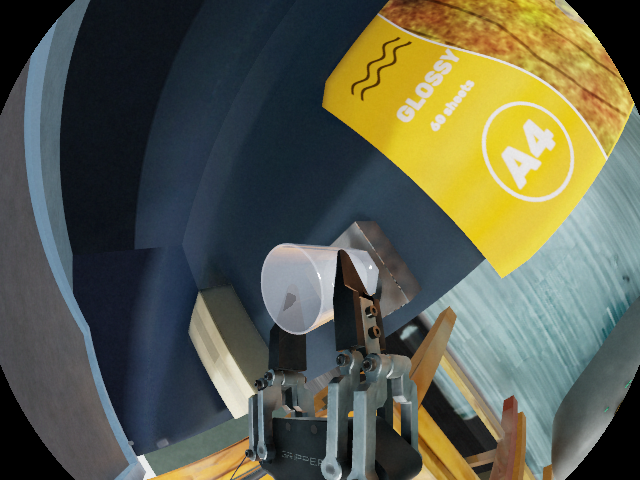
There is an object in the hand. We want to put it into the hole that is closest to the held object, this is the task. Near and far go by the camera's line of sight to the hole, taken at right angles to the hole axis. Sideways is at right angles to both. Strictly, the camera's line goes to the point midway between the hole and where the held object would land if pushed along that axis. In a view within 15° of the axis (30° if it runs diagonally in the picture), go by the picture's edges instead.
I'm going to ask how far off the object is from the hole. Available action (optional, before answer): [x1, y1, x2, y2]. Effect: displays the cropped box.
[250, 180, 430, 360]
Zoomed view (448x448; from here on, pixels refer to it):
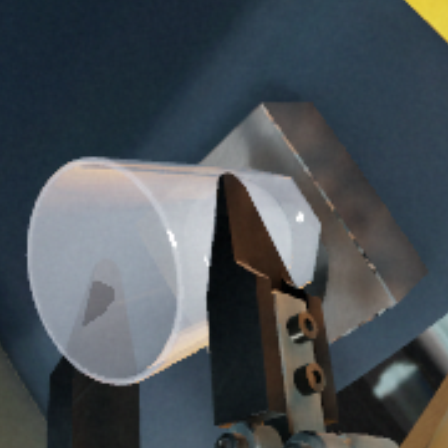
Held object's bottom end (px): (263, 236)
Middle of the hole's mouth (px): (264, 266)
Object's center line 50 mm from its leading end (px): (154, 261)
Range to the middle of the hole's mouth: 19.0 cm
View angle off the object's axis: 32.9 deg
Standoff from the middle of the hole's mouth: 3.5 mm
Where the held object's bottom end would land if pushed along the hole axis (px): (269, 233)
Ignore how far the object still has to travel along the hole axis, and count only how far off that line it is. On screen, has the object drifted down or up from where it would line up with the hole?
Up
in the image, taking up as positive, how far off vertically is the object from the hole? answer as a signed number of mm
+8.9 mm
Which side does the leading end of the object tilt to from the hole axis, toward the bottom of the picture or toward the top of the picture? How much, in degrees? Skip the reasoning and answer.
Down, 3.6 deg
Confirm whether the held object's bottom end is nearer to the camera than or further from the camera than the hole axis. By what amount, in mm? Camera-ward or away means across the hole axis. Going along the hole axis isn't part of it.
Nearer, 6.5 mm
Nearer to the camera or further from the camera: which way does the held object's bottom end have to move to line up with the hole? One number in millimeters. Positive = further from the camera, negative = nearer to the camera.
6.5
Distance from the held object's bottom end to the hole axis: 11.0 mm
